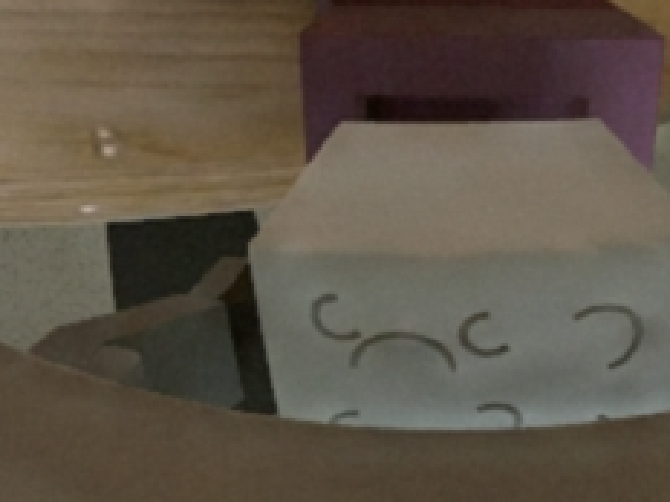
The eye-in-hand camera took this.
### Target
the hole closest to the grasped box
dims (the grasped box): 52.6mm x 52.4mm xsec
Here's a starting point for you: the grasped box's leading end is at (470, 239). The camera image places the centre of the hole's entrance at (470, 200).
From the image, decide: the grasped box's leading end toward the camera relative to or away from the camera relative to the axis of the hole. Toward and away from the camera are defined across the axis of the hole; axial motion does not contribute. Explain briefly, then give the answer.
Leading end at (470, 239), hole at (470, 200)
Gap along the axis ≈ 24.4 mm
Pushed straight in, it lands at (468, 186)
Its miss has a component of 14.5 px toward the camera
Scale that way ≈ 3.46 px/mm
Offset = 14.5 / 3.46 = 4.2 mm
Final answer: toward

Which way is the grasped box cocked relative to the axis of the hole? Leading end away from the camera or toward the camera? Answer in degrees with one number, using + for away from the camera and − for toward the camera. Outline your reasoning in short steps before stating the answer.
If it were straight, the grasped box would be seen about 33° from end-on
It's seen about 28° from end-on
Its back end leans 33 - 28 = 5° toward the camera, so its leading end points away from the camera
Final answer: 5

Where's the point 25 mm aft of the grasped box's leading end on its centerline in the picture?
(473, 305)

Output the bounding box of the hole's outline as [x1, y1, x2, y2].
[355, 94, 589, 284]

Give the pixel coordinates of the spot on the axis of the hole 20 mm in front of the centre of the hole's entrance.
(472, 244)

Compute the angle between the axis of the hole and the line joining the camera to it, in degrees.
29°
